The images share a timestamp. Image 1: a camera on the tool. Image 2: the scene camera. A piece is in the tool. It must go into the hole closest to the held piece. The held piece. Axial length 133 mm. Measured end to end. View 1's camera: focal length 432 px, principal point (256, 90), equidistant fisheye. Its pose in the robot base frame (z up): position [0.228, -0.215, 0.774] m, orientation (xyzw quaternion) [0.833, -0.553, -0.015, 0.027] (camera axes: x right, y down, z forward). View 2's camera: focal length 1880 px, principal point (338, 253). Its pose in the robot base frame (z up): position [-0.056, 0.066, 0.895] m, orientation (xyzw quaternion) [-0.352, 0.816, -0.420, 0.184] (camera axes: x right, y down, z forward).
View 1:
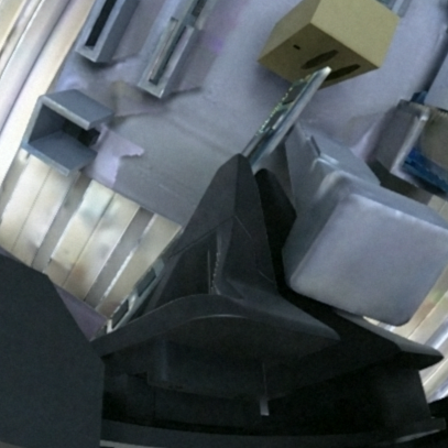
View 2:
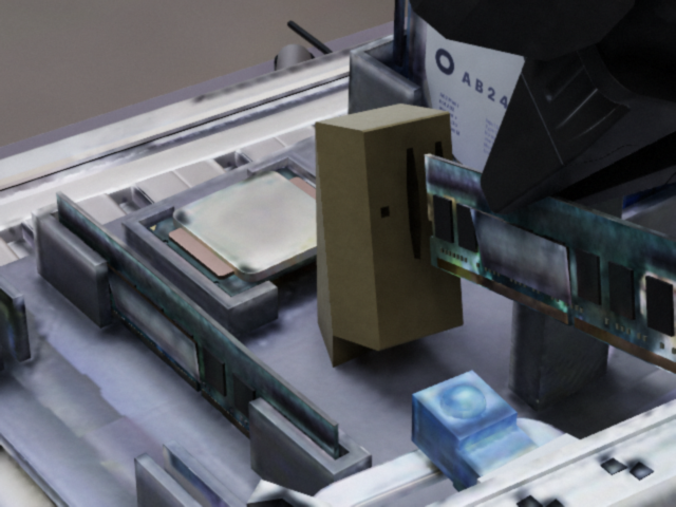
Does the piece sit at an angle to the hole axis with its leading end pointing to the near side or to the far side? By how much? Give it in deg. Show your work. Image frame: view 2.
If it were straight, the piece would be seen about 40° from end-on
It's seen about 30° from end-on
Its tail end leans 40 - 30 = 10° to the near side, so its leading end points to the far side
=> Far side, 10 deg
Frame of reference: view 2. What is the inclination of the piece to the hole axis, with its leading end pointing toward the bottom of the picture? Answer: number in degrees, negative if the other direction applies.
-4
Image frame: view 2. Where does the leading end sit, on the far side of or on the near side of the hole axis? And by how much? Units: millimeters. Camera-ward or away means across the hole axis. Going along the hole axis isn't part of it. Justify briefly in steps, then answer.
View 2: leading end at (430, 209), hole at (413, 204)
View 1: leading end at (310, 76), hole at (318, 60)
Let g be the gap along the axis, d the offset away from view 2's camera, and s the offset downward in view 2
s ≈ 0.3 mm
In view 2 it looks 4.6 mm out along the axis: 0.63 g + 0.77 d = 4.6
In view 1 it looks 6.5 mm out along the axis: 0.92 g + 0.25 d + 0.31 s = 6.5
Solving: g = 6.9 mm, d = 0.4 mm
=> Far side, 0.4 mm
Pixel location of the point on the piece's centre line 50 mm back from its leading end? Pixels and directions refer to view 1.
(229, 182)
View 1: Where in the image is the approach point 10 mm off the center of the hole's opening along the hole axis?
(307, 82)
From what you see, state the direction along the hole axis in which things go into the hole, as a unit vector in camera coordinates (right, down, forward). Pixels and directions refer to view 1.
[0.44, -0.86, 0.27]
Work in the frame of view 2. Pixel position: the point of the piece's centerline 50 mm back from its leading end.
(524, 246)
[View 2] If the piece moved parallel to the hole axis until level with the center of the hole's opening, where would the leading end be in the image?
(414, 206)
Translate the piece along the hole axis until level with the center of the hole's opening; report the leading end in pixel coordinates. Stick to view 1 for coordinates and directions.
(318, 60)
